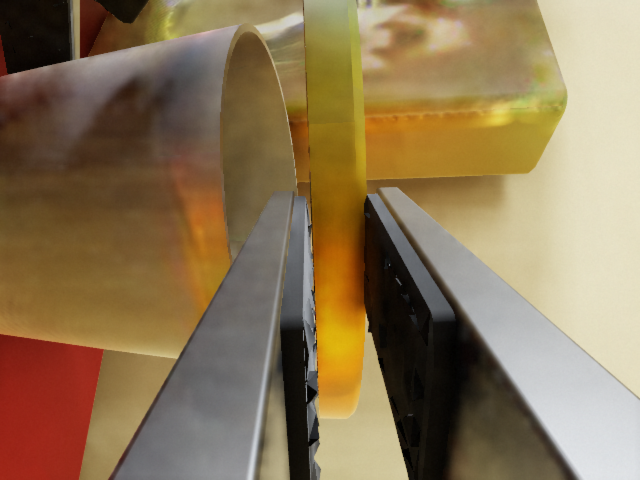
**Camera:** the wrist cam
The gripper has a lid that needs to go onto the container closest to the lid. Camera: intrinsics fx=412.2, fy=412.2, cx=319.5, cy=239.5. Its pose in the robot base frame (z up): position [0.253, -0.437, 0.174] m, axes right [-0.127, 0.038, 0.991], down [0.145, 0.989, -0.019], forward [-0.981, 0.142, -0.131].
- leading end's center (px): [311, 214]
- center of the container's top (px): [274, 214]
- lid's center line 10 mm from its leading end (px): [341, 213]
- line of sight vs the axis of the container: 76°
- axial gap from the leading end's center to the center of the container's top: 18.6 mm
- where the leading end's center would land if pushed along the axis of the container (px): [255, 215]

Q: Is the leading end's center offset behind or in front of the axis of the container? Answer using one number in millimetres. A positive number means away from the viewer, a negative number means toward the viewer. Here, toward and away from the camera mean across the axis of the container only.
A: -26.3

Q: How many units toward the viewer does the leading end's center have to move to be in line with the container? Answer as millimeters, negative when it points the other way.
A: -26.3

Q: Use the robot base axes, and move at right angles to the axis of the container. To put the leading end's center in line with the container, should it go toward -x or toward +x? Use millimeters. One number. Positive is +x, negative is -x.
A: -26.3

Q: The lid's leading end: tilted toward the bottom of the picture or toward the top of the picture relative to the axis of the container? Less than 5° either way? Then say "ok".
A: ok

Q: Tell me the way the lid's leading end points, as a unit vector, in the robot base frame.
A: [0.15, 0.00, -0.99]

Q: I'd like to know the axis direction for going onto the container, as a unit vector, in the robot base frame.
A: [0.00, 0.00, -1.00]

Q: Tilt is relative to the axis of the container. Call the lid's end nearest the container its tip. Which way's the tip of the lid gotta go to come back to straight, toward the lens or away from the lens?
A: Away

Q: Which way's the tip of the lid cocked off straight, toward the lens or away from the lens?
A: Toward

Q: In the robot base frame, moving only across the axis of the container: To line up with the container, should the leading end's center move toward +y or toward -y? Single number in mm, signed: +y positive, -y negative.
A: +1.9

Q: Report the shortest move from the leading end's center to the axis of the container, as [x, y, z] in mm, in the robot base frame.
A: [-26.3, 1.9, 0.0]
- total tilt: 9°
